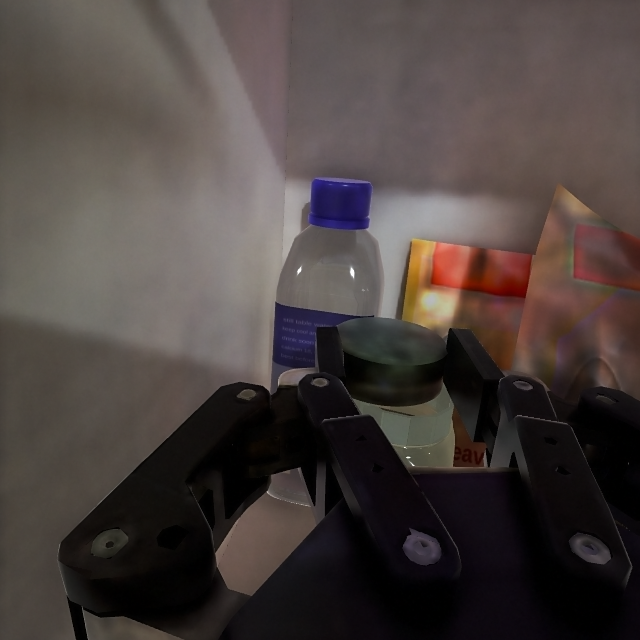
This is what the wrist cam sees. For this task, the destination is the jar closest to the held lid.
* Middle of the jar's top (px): (403, 390)
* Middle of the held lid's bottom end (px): (382, 376)
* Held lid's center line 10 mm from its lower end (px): (386, 352)
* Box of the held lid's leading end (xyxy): [324, 352, 442, 406]
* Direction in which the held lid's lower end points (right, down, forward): [-0.08, 0.94, 0.34]
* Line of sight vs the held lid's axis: 64.1°
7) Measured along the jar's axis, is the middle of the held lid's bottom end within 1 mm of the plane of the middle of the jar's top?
No
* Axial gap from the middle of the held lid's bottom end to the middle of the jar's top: 6.1 mm
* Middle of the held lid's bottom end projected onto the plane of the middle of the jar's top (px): (380, 390)
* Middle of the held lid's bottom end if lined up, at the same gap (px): (405, 376)
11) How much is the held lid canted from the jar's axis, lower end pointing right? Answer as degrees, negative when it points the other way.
-0.4
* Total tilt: 0.6°
